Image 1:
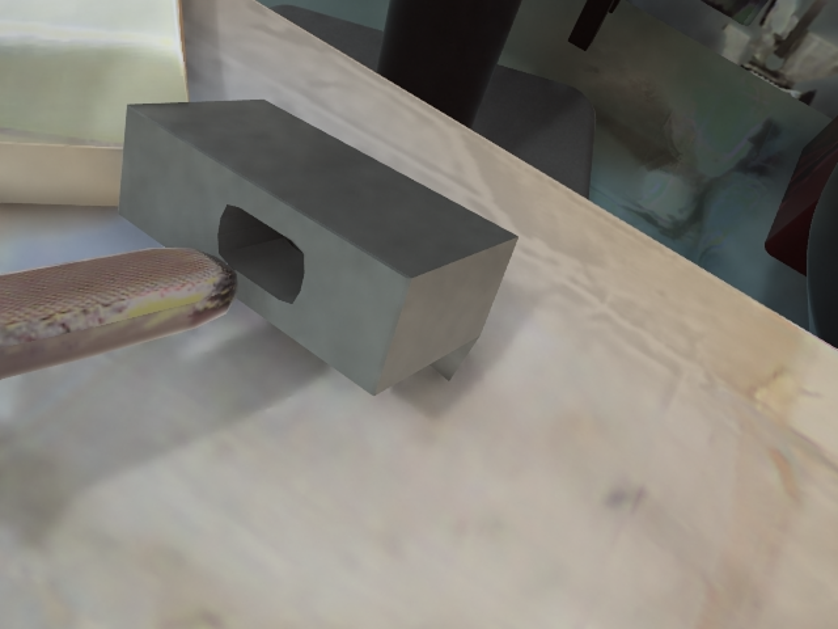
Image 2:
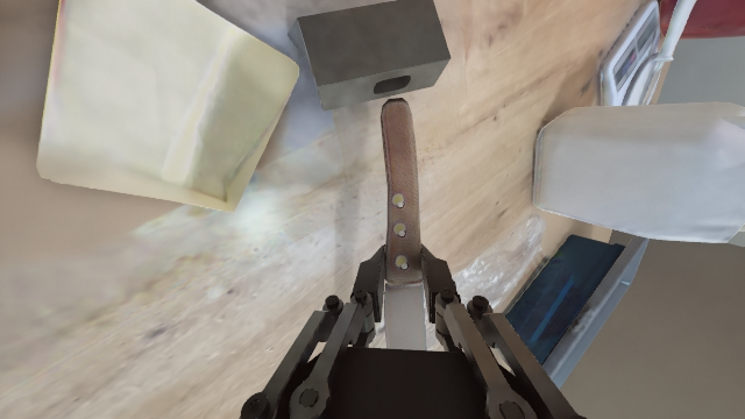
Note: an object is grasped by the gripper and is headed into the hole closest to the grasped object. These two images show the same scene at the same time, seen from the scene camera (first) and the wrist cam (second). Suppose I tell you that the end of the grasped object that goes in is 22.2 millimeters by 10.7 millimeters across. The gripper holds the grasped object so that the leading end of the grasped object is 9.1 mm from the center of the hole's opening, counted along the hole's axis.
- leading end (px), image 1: (224, 276)
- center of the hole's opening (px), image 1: (259, 253)
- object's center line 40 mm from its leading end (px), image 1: (8, 319)
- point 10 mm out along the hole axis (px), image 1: (222, 263)
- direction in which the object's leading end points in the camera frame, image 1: [0.73, -0.22, 0.64]
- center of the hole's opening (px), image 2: (391, 85)
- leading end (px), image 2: (395, 100)
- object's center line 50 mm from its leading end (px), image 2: (399, 173)
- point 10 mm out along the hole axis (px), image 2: (396, 99)
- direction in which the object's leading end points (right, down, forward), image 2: [-0.07, -1.00, -0.02]
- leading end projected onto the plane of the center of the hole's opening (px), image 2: (391, 87)
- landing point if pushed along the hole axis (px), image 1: (257, 267)

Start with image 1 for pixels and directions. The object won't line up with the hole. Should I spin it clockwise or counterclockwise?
Spin it 9° clockwise.

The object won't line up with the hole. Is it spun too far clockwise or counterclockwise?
It's spun 9° too far counterclockwise.

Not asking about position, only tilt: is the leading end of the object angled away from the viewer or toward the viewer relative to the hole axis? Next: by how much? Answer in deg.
toward, 12°

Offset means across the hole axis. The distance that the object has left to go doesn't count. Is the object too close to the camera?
No.

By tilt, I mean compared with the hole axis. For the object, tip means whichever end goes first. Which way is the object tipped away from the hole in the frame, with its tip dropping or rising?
dropping

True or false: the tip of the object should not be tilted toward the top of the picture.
False

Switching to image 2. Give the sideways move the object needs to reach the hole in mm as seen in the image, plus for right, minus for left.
+0.9 mm

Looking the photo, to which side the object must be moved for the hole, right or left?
Right
